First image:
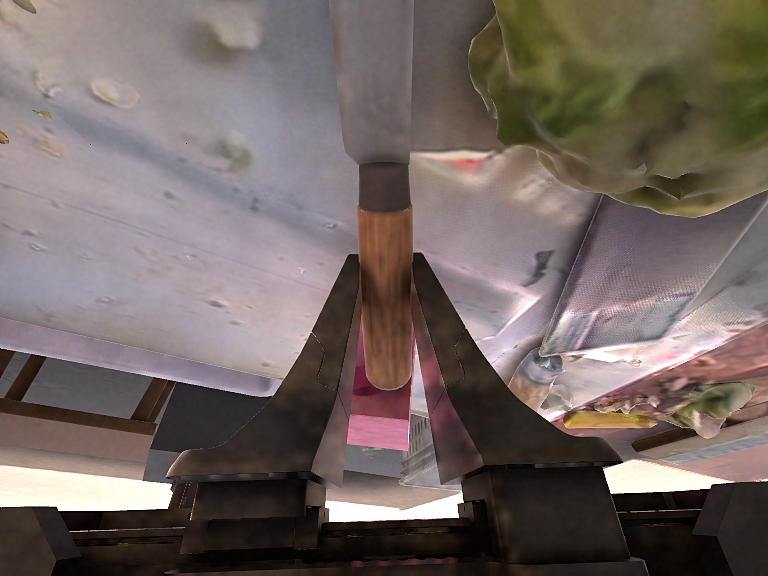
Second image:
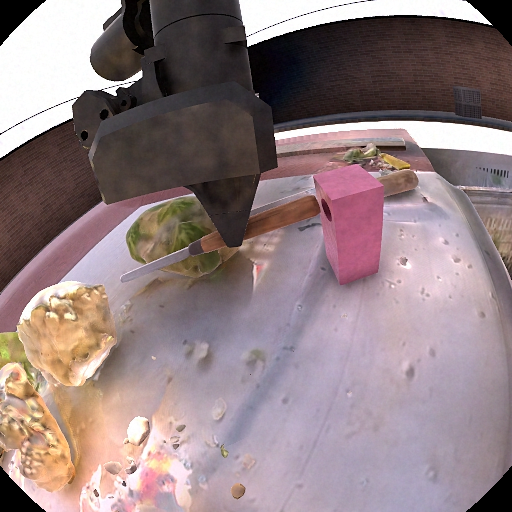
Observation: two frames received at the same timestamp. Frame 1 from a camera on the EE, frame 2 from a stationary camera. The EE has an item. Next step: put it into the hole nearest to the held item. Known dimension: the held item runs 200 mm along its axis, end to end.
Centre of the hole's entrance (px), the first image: (364, 380)
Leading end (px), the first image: (388, 378)
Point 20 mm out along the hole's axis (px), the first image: (361, 358)
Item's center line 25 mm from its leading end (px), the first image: (387, 347)
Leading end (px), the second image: (318, 203)
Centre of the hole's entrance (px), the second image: (326, 209)
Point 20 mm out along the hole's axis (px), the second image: (300, 217)
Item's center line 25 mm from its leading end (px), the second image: (287, 214)
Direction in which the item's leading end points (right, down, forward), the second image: [0.93, -0.32, -0.18]
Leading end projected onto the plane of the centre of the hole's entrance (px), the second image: (321, 202)
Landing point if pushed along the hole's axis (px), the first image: (388, 381)
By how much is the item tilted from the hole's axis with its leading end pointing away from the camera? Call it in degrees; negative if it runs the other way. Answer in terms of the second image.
-2
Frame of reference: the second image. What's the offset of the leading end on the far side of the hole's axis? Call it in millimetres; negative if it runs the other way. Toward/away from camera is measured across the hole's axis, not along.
10.0
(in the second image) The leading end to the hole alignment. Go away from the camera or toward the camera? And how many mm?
10.0 mm toward
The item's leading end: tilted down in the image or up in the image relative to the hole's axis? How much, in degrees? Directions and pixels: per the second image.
2 deg up
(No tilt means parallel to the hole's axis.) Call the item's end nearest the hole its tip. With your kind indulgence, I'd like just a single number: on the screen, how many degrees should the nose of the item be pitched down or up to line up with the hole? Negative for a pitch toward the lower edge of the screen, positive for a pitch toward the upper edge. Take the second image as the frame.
-2°
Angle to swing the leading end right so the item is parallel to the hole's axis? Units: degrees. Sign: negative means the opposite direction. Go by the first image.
1
